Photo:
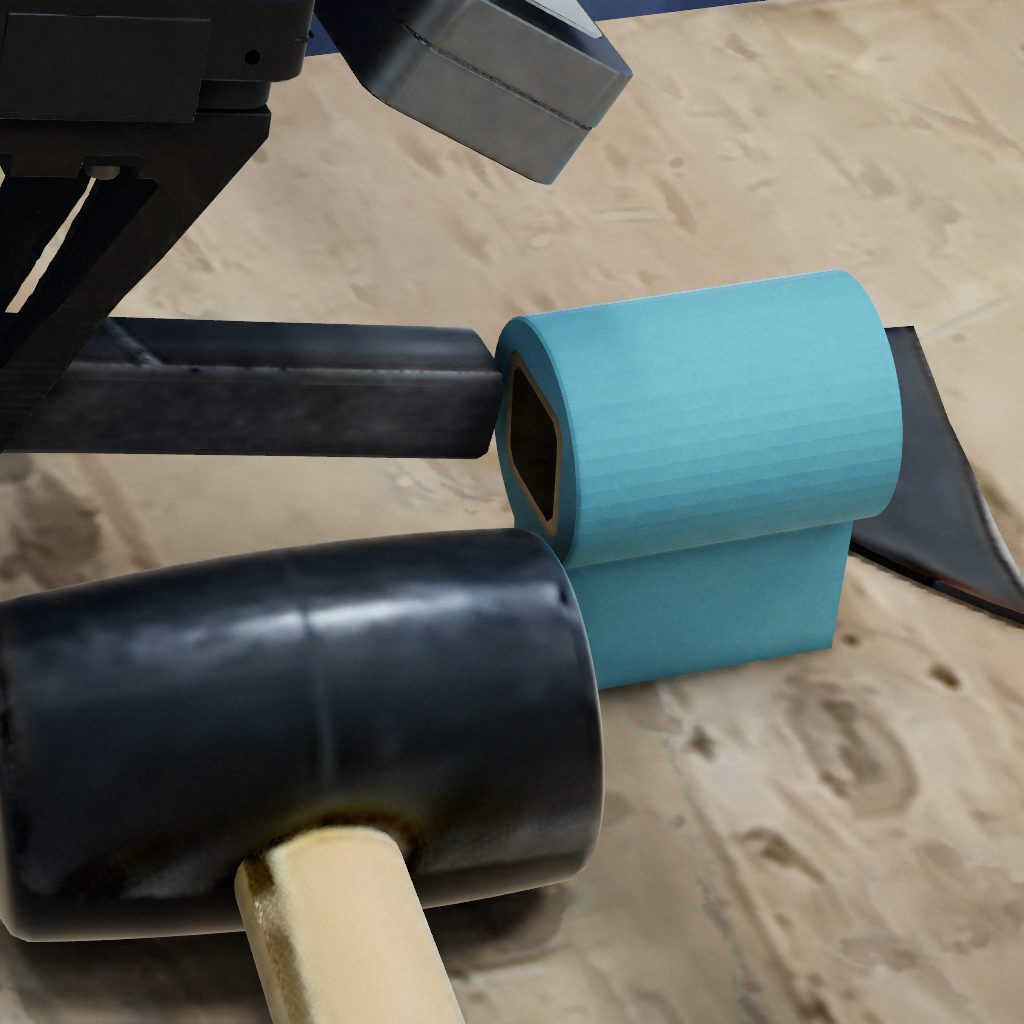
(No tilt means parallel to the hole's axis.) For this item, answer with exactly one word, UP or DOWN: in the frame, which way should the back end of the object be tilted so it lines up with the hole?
DOWN
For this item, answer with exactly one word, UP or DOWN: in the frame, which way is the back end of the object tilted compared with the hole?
UP
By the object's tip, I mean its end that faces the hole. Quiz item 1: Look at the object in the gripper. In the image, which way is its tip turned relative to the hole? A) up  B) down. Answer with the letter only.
B
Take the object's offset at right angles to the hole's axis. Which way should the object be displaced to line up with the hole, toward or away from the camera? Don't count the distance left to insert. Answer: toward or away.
toward
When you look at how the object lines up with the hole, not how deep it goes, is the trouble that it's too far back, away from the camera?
Yes
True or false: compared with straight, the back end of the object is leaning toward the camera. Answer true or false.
true
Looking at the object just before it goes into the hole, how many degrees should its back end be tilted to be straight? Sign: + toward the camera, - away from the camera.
-7°
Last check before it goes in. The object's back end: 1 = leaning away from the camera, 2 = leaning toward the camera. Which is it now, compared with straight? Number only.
2
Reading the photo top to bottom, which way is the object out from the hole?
Toward the top
